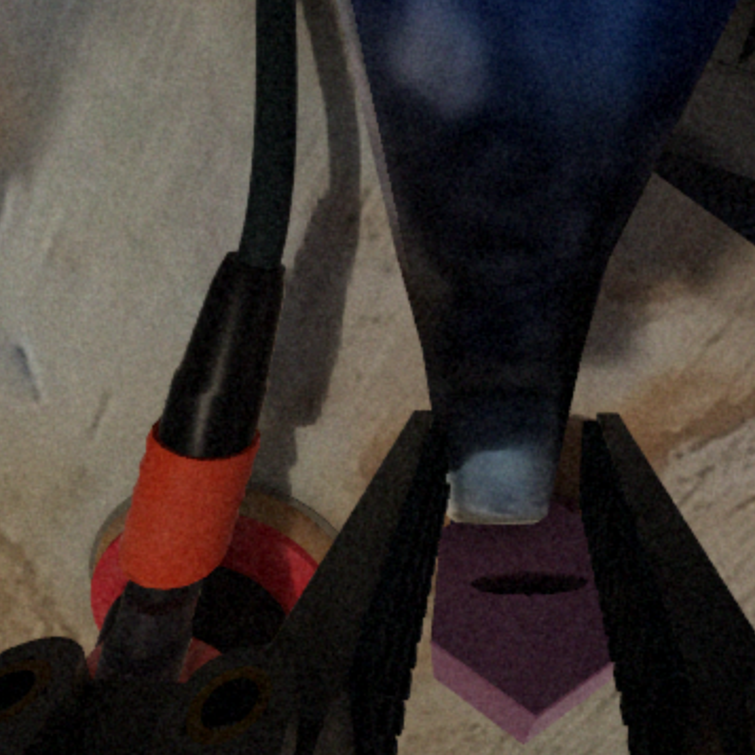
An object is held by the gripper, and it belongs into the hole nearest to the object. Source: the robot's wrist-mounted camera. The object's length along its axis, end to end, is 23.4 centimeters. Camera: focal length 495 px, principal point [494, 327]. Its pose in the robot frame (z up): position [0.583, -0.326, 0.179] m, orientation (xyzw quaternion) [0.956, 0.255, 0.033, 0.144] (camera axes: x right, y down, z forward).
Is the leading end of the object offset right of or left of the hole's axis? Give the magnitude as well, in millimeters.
11.9 mm left
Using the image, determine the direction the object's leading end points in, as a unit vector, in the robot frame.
[0.38, -0.75, -0.55]
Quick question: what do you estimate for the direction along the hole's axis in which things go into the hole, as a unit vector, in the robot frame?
[0.40, -0.82, -0.41]
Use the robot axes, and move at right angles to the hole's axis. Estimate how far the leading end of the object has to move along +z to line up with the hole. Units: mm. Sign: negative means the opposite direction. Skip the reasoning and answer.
11.1
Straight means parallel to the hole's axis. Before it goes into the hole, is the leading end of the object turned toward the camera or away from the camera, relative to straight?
away
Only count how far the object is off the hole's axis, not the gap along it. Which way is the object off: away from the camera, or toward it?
away
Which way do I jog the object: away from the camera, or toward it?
toward
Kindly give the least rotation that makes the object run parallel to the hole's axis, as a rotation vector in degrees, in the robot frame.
[-8, -4, -1]
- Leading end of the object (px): [496, 522]
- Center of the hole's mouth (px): [530, 582]
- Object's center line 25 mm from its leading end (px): [500, 487]
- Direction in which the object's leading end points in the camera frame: [-0.04, 0.64, 0.77]
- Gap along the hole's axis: 9.0 mm
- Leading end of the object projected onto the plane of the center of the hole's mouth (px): [494, 537]
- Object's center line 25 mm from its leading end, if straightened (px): [501, 472]
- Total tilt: 9 degrees
